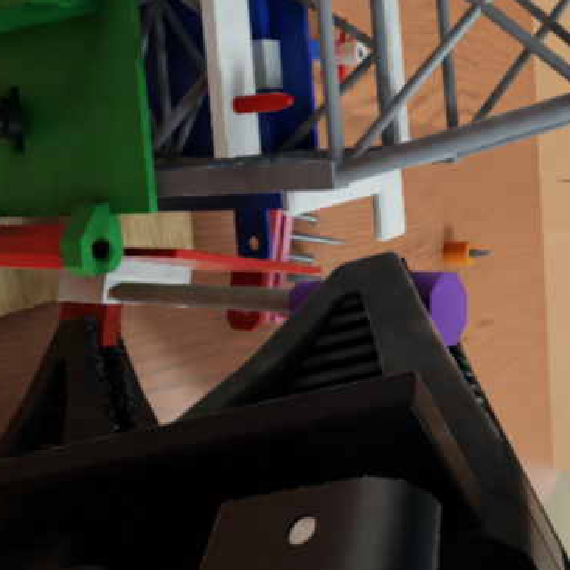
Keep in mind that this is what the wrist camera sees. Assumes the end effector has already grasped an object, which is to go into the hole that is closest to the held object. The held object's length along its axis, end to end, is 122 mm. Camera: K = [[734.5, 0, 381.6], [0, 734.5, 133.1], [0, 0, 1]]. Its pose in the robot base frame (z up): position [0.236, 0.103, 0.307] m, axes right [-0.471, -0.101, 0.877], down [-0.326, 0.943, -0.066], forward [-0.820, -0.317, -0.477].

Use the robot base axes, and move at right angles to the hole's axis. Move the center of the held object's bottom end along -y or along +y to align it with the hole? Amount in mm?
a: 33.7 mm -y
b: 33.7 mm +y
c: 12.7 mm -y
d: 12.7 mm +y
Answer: c
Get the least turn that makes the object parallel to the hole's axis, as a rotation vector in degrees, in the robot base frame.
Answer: [1, -8, 0]
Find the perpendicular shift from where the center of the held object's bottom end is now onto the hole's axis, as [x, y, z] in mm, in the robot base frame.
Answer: [2.9, -12.7, 0.0]
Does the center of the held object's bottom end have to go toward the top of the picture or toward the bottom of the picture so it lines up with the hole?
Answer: up
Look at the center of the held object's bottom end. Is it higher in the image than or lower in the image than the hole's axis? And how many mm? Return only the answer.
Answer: 13.0 mm lower
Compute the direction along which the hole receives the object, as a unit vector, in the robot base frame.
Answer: [0.00, 0.00, -1.00]
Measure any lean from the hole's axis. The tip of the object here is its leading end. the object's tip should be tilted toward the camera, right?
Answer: yes
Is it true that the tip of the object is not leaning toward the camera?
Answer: Yes
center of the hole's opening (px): (103, 248)
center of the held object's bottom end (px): (111, 291)
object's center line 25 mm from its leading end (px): (161, 294)
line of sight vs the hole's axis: 41°
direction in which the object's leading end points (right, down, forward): [-0.80, 0.10, 0.59]
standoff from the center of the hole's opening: 4.1 mm
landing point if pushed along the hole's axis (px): (101, 291)
